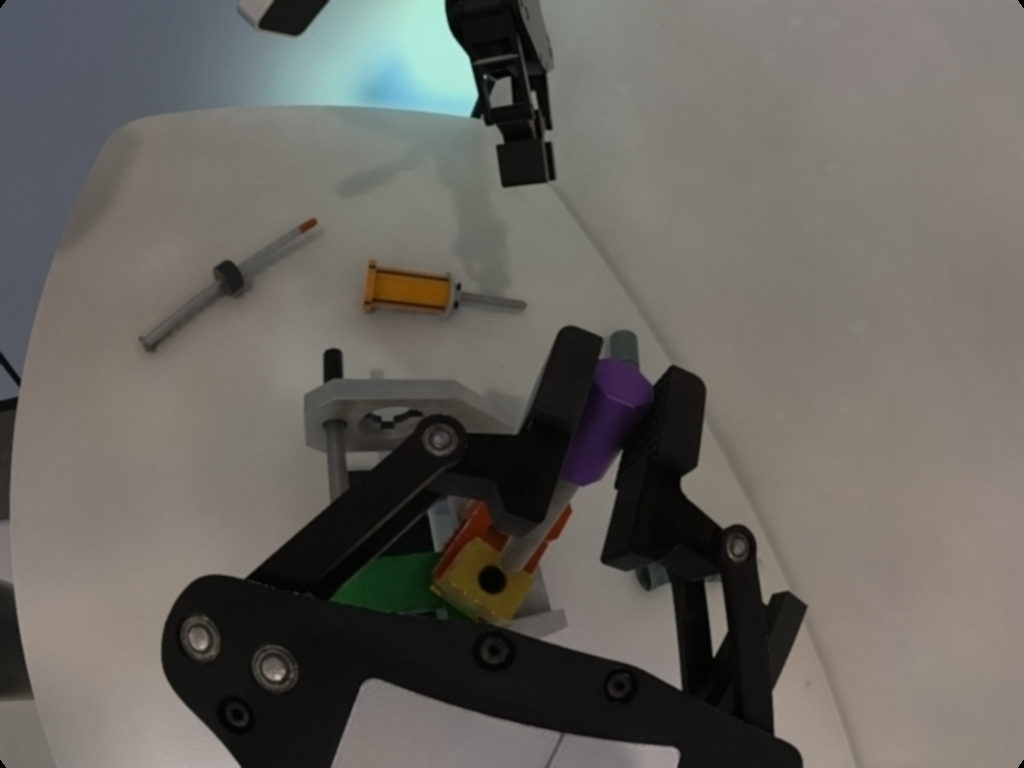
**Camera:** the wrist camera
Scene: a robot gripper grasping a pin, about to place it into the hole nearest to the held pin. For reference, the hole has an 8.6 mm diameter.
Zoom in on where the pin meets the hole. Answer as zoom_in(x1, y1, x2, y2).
zoom_in(450, 520, 550, 620)
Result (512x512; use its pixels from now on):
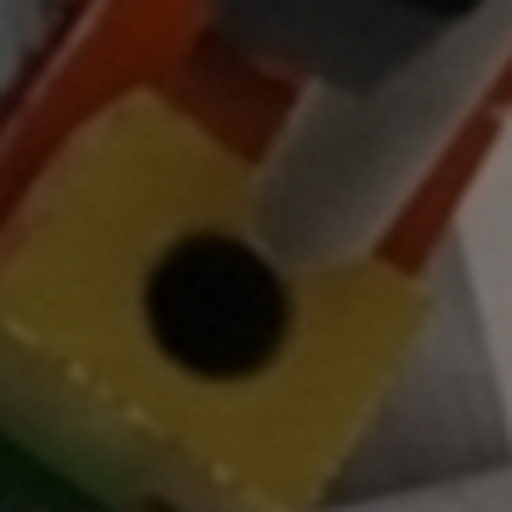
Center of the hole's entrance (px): (218, 306)
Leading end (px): (298, 233)
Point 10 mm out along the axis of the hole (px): (276, 281)
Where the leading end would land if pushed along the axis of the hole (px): (254, 254)
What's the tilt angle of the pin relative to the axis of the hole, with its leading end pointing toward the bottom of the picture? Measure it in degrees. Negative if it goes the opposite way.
15
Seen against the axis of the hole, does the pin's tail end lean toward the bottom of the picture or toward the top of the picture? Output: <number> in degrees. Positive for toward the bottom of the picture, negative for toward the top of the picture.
-15
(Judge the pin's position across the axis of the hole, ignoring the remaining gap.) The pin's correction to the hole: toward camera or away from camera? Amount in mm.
Toward camera, 3.7 mm.
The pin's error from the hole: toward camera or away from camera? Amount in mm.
Away from camera, 3.7 mm.
